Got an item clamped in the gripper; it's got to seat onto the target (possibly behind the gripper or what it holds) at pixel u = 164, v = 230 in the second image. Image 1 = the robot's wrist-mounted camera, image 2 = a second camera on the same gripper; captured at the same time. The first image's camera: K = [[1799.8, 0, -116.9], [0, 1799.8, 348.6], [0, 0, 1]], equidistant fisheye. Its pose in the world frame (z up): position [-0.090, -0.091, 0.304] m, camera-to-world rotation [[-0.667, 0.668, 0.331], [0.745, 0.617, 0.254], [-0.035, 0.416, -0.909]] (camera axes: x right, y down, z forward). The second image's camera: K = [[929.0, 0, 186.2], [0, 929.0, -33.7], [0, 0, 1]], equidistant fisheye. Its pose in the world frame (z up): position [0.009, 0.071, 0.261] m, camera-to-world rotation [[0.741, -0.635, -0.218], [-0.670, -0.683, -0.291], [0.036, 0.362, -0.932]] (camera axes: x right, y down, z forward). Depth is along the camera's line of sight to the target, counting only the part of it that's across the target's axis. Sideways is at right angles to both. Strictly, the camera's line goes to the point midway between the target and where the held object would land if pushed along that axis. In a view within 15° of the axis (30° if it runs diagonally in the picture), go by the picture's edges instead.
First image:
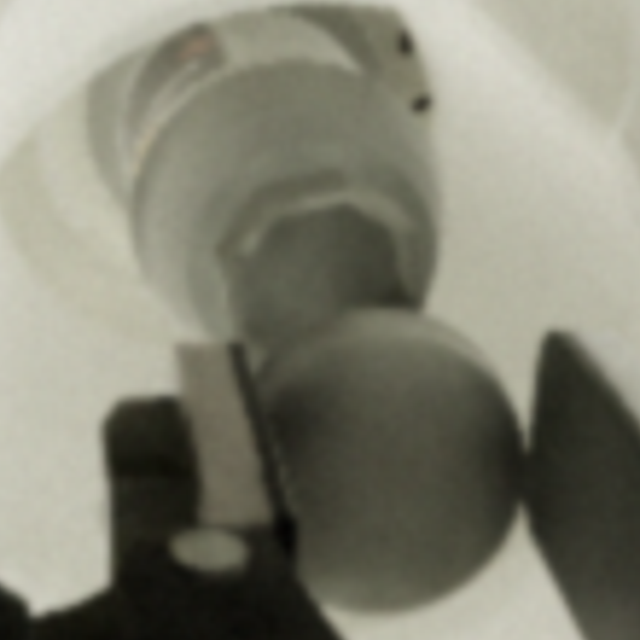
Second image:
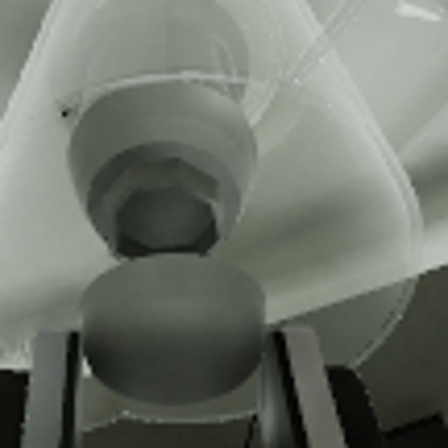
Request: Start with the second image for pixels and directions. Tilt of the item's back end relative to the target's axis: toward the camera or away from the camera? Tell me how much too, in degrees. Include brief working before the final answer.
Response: Leading end at (172, 314)
10 mm back along its center line: (174, 365)
If it were straight, that would be at (174, 358)
The difference has a component of 7.8 px away from the camera
At about 4.53 px/mm, that's 7.8 / 4.53 = 1.7 mm
Its back end leans asin(1.7 / 10) = 10° that way, so its leading end points toward the camera
Answer: 10° away

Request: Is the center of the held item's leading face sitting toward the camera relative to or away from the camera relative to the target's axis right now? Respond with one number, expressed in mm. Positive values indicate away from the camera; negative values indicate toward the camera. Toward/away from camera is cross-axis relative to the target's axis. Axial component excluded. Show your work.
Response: The second image: leading end at (172, 314), target at (164, 230)
The first image: leading end at (372, 456), target at (325, 290)
Let g be the gap along the axis, d the offset away from the second image's camera, and s the offset to the right in the second image
s ≈ 1.0 mm
In the second image it looks 13.5 mm out along the axis: 0.61 g + 0.79 d = 13.5
In the first image it looks 16.7 mm out along the axis: 0.43 g - 0.83 d - 0.35 s = 16.7
Solving: g = 29.2 mm, d = -5.4 mm
Answer: -5.4

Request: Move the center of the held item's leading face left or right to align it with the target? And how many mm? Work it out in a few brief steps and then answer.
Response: Leading end at (172, 314), target at (164, 230)
Gap along the axis ≈ 29.1 mm
Pushed straight on, it lands at (169, 207)
Its miss has a component of 5.2 px right
Scale that way ≈ 5.4 px/mm
Offset = 5.2 / 5.4 = 1.0 mm
Answer: 1.0 mm left

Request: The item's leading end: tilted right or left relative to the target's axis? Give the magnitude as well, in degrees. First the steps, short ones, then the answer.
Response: Leading end at (172, 314)
10 mm back along its center line: (174, 365)
If it were straight, that would be at (174, 358)
The difference has a component of 0.2 px right
At about 6.68 px/mm, that's 0.2 / 6.68 = 0.0 mm
Its back end leans asin(0.0 / 10) = 0° that way
Answer: 0°
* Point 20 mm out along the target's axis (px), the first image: (362, 366)
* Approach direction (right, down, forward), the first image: [0.03, -0.42, 0.91]
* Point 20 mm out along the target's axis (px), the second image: (166, 301)
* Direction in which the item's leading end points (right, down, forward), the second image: [-0.04, -0.52, 0.86]
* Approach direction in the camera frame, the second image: [-0.04, -0.36, 0.93]
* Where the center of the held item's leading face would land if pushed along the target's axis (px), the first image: (318, 334)

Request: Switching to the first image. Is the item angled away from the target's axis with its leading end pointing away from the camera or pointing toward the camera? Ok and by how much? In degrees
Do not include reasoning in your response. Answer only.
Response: 9° away

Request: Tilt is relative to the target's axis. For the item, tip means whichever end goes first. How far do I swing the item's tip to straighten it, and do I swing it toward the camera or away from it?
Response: 9°, toward the camera
